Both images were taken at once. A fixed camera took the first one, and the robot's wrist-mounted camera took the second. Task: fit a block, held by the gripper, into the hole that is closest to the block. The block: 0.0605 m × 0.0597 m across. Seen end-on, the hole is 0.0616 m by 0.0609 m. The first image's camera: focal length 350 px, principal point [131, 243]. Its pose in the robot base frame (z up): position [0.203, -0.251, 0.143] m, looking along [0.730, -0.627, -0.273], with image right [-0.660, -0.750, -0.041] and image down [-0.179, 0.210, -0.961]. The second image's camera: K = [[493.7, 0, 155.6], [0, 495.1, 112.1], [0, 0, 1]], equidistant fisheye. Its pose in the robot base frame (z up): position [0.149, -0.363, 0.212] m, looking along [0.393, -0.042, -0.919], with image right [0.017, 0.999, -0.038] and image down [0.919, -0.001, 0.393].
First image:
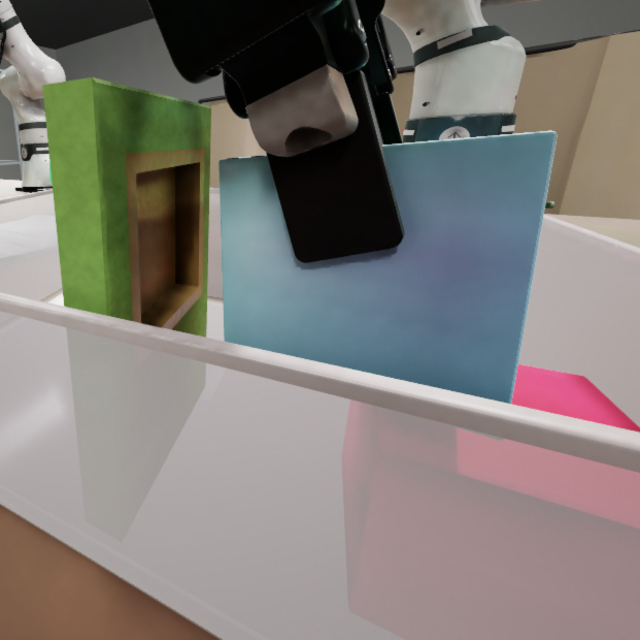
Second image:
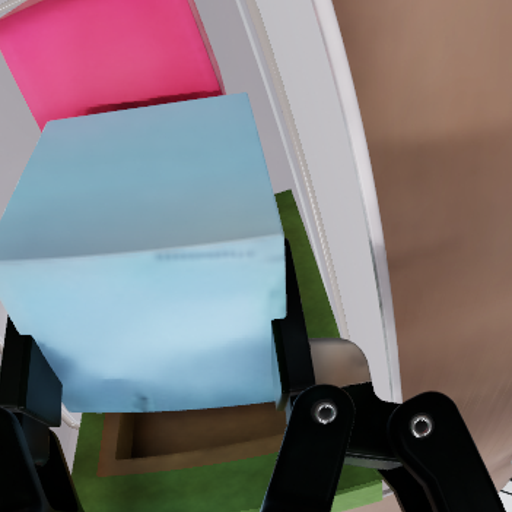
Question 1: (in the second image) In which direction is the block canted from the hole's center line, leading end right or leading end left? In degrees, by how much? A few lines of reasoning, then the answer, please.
Leading end at [176, 326]
50 mm back along its center line: [144, 200]
If it were straight, that would be at [112, 199]
The difference has a component of 27.3 px right
At about 4.01 px/mm, that's 27.3 / 4.01 = 6.8 mm
Its tail end leans asin(6.8 / 50) = 8° that way, so its leading end points left
=> left, 8°

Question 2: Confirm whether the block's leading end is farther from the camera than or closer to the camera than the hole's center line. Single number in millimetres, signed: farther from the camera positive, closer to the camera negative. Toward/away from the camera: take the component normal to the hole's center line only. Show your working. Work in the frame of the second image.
The second image: leading end at [176, 326], hole at [202, 375]
The first image: leading end at [257, 243], hole at [174, 244]
Let g be the gap along the axis, d the offset away from the second image's camera, and s the offset to the right in the second image
s ≈ -0.1 mm
In the second image it looks 17.2 mm out along the axis: 0.63 g + 0.78 d = 17.2
In the first image it looks 29.2 mm out along the axis: 0.93 g + 0.23 d - 0.3 s = 29.2
Solving: g = 32.4 mm, d = -4.1 mm
=> -4.1

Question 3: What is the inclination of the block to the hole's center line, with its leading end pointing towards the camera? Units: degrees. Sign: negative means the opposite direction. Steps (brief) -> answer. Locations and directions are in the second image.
Leading end at [176, 326]
50 mm back along its center line: [144, 200]
If it were straight, that would be at [112, 199]
The difference has a component of 12.0 px closer to the camera
At about 1.95 px/mm, that's 12.0 / 1.95 = 6.2 mm
Its tail end leans asin(6.2 / 50) = 7° that way, so its leading end points farther from the camera
=> -7
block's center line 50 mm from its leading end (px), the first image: [445, 257]
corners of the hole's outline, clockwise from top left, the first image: [136, 173], [200, 162], [198, 287], [142, 348]
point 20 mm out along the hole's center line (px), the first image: [223, 249]
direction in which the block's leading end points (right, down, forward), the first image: [-0.77, -0.08, 0.63]
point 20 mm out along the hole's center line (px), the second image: [184, 342]
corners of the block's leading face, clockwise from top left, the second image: [96, 266], [262, 248], [286, 400], [67, 413]
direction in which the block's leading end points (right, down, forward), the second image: [0.18, 0.88, 0.44]
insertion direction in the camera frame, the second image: [0.35, 0.87, 0.36]
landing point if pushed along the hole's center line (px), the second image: [206, 383]
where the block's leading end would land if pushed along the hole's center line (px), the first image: [173, 235]
